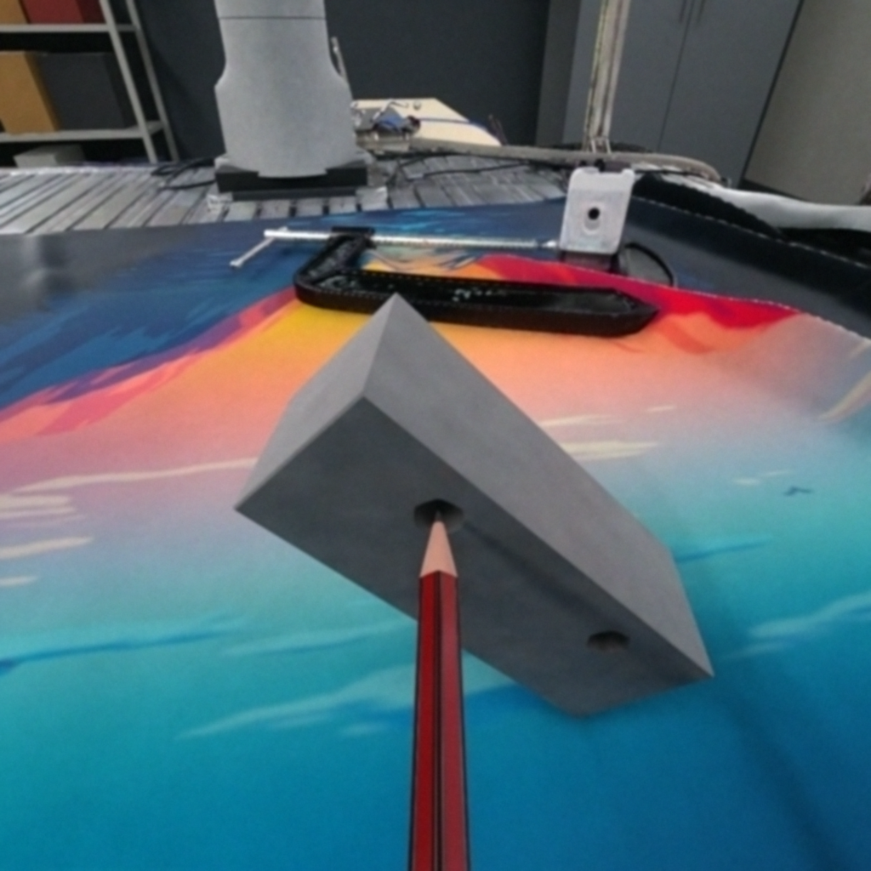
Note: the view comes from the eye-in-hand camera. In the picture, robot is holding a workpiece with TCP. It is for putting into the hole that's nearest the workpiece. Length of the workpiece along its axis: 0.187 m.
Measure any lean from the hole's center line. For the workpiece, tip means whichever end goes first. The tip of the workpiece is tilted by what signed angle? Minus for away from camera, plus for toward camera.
-7°
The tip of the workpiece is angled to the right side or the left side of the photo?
It is angled to the left side.
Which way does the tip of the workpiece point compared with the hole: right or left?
Left
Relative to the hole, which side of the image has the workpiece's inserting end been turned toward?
Left
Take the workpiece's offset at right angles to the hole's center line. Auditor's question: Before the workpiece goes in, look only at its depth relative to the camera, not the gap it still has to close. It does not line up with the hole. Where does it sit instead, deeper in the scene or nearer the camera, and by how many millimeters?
Nearer the camera, 4.1 mm
